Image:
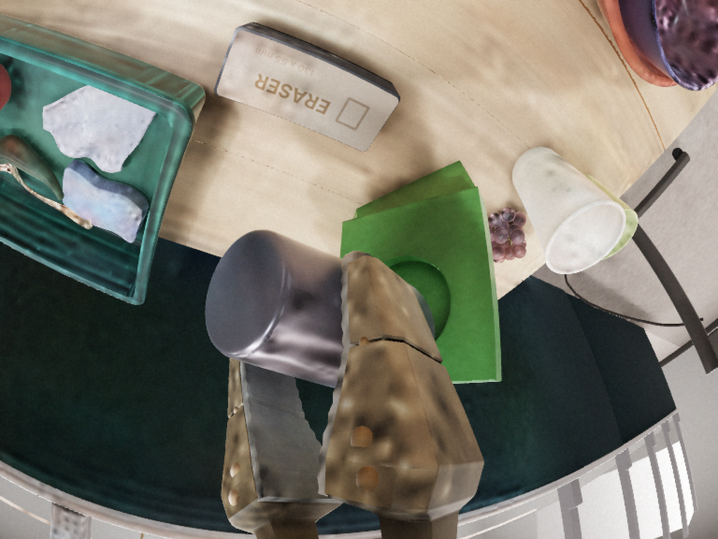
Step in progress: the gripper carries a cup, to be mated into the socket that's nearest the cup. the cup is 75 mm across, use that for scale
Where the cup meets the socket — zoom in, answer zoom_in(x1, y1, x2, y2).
zoom_in(220, 170, 550, 500)
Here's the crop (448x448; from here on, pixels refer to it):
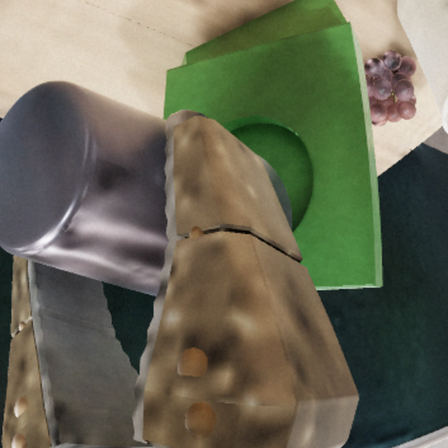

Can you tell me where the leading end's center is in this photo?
(213, 226)

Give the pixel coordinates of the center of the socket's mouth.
(243, 184)

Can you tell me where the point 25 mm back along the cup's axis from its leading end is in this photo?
(183, 216)

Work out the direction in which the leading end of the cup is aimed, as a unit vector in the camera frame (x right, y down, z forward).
[0.53, 0.32, 0.78]

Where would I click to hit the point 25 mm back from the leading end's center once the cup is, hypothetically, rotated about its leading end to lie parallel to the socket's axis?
(182, 216)

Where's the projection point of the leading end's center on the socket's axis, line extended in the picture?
(217, 170)

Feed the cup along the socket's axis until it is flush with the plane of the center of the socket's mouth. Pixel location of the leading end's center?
(240, 234)

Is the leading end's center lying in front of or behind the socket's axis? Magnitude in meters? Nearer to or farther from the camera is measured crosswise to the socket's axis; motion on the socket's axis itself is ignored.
0.0100 m in front
